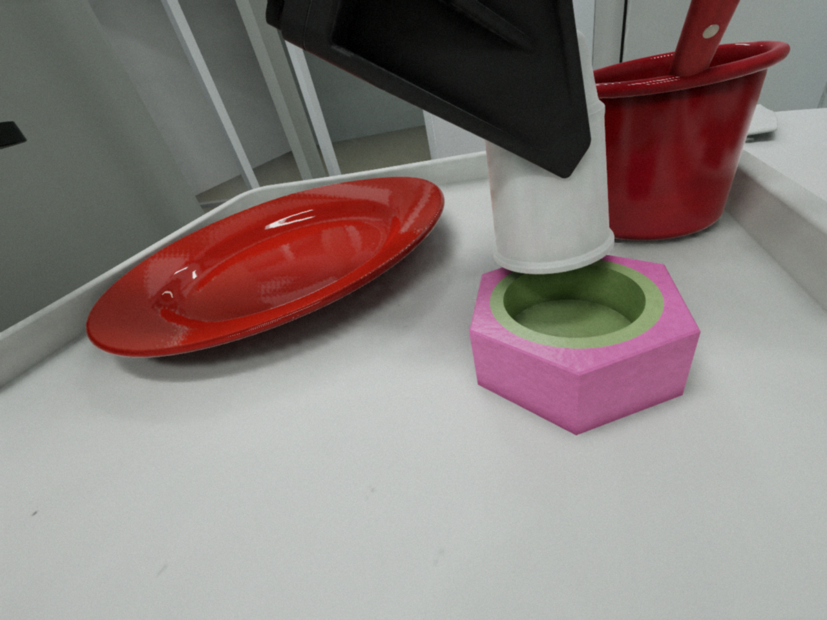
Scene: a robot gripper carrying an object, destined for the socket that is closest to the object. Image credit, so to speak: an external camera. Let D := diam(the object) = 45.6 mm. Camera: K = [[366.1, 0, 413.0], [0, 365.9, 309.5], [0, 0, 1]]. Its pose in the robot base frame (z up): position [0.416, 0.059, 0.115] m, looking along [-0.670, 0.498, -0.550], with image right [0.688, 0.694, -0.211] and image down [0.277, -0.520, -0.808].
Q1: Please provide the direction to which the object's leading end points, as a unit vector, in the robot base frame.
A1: [0.07, 0.00, -1.00]
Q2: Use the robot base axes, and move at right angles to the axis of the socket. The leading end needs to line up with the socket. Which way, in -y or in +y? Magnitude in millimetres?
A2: -y, 17.9 mm
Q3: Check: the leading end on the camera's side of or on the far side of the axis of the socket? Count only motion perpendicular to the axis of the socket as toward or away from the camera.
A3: Far side
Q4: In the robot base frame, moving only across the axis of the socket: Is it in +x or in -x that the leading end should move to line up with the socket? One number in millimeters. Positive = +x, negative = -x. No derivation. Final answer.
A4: 17.1
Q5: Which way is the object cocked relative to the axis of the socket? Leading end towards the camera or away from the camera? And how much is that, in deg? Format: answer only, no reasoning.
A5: Towards, 2°
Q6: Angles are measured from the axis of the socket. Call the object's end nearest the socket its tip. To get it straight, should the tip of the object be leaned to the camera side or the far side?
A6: Lean it 2° to the far side.
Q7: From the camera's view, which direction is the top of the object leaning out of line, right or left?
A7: Left
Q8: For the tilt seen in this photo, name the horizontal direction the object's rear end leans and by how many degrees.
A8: Left, 4°
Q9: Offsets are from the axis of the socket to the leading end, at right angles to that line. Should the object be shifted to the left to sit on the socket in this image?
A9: No
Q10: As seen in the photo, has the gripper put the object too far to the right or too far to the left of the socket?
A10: It has put it too far to the left.
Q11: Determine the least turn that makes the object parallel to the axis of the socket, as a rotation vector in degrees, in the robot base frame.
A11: [0, 4, 0]
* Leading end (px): (550,247)
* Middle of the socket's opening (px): (569,295)
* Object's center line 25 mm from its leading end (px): (545,185)
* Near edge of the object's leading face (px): (548,274)
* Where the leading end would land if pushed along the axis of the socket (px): (550,264)
